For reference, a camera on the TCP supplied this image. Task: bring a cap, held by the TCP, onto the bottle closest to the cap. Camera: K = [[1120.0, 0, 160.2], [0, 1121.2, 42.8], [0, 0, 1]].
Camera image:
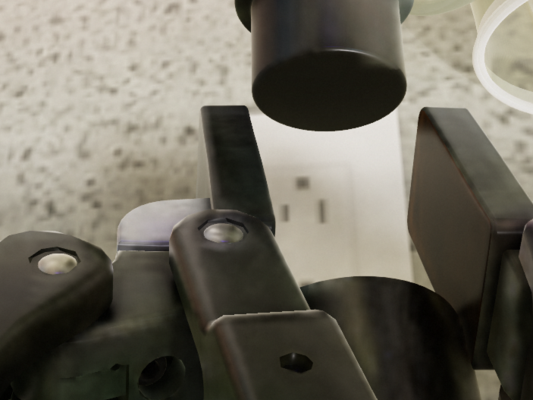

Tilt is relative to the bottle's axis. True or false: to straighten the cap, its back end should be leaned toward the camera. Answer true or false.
false
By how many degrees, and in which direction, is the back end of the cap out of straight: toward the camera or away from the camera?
11°, toward the camera
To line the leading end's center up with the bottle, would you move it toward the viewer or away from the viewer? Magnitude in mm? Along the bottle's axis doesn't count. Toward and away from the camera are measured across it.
3.7 mm away
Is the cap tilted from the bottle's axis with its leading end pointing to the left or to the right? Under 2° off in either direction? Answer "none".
Left
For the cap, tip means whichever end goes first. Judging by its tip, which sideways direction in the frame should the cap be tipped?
Right
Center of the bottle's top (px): (328,94)
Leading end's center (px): (350,335)
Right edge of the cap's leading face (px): (461,326)
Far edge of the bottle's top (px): (331,133)
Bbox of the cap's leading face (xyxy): [240, 272, 461, 390]
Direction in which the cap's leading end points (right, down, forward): [-0.01, -0.69, 0.72]
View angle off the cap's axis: 59°
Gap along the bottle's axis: 41.3 mm
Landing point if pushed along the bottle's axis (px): (335,81)
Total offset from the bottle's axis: 3.9 mm
